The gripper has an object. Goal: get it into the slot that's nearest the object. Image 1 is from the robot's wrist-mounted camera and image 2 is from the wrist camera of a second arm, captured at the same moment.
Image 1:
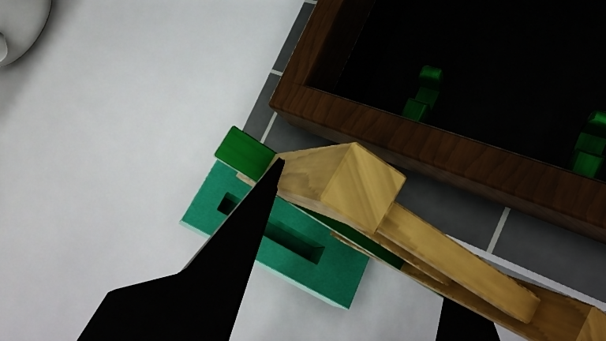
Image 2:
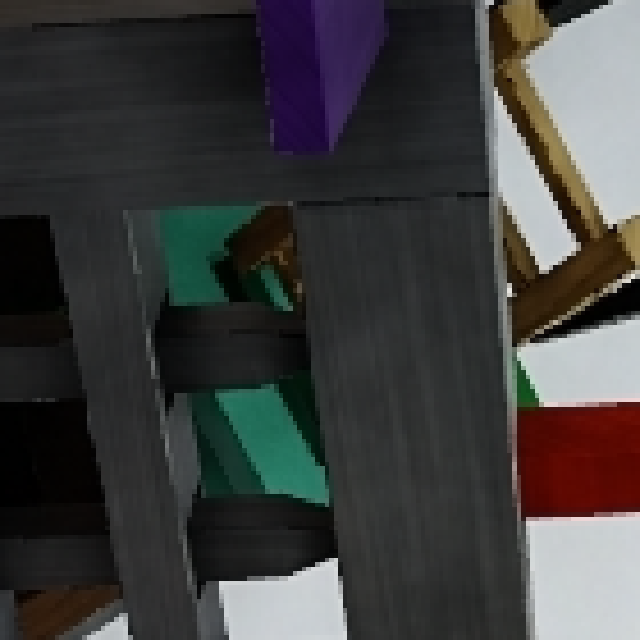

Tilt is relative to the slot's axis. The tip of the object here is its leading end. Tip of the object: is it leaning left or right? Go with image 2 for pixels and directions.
Left.
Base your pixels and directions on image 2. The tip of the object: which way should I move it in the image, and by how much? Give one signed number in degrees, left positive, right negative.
-11°
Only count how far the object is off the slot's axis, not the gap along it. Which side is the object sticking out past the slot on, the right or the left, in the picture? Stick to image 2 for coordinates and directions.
left
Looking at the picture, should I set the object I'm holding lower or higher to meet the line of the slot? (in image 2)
higher
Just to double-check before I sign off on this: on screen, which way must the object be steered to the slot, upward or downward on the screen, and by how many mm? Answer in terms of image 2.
Upward, 5.3 mm
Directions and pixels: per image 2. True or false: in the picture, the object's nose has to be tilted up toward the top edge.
True
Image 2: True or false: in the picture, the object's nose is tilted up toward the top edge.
False
